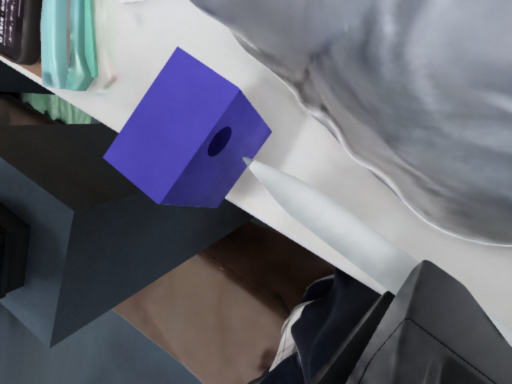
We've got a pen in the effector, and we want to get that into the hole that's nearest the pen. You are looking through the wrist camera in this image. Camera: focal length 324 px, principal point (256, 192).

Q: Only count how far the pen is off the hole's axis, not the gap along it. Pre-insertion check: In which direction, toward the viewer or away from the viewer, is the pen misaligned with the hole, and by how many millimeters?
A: Toward the viewer, 12 mm

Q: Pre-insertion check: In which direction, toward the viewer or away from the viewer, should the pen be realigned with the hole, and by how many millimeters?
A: Away from the viewer, 12 mm

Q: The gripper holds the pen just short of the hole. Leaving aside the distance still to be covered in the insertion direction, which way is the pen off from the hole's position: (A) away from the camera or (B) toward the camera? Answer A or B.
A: B
